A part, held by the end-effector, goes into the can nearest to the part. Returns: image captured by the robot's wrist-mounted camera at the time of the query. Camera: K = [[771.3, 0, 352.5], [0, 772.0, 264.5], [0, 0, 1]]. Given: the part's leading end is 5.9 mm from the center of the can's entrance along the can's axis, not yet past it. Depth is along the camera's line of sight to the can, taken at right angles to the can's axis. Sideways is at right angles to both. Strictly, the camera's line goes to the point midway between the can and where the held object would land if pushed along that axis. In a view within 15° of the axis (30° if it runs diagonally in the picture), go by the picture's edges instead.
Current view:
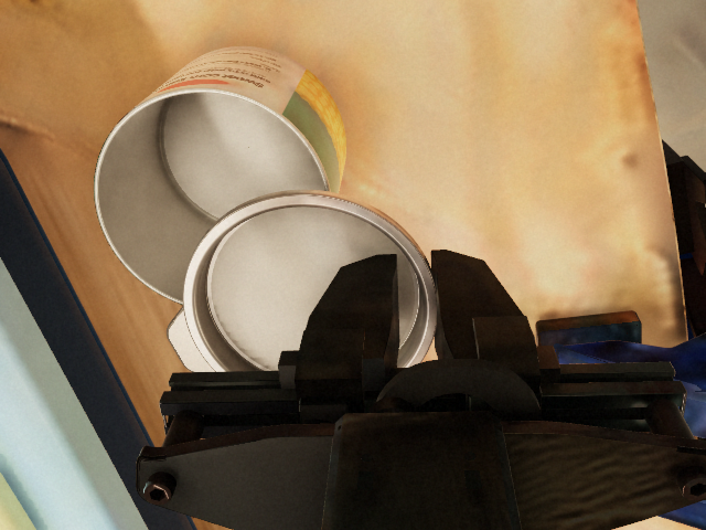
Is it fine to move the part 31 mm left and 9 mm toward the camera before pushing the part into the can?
Yes. It's already straight, so go ahead.
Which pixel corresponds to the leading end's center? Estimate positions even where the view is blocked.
(313, 293)
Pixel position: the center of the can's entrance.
(212, 207)
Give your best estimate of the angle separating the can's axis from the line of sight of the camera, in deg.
26°
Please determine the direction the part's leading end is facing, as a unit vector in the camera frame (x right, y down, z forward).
[0.05, -0.47, 0.88]
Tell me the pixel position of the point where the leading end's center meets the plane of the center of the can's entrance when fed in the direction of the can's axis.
(315, 282)
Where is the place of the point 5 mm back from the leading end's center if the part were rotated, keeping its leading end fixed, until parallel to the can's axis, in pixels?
(311, 303)
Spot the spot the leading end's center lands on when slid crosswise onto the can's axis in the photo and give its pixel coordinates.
(207, 216)
